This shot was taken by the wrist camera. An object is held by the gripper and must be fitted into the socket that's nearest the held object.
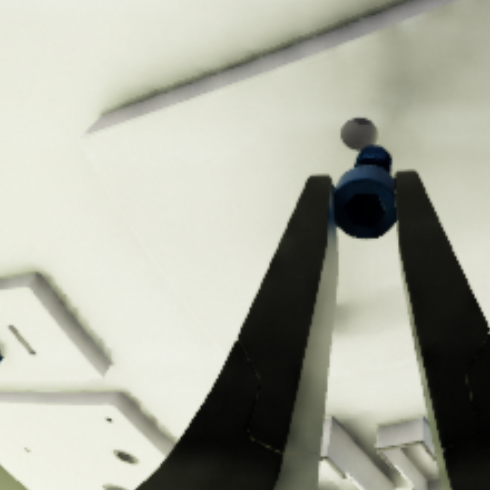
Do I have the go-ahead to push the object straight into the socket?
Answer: No. Swing the object's tail end 2° right and 12° away from the camera, pivoting on its leading end. Move the object 4 mm left and 1 mm towards the camera. Then slide it straight in.

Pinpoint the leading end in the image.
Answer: (374, 161)

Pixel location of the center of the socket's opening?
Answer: (359, 134)

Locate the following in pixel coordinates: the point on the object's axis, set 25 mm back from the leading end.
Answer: (365, 203)

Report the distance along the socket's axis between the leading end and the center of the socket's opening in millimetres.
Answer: 10 mm

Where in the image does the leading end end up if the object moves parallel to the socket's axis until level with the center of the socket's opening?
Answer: (376, 140)

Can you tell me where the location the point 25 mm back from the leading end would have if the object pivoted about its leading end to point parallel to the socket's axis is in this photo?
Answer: (367, 227)
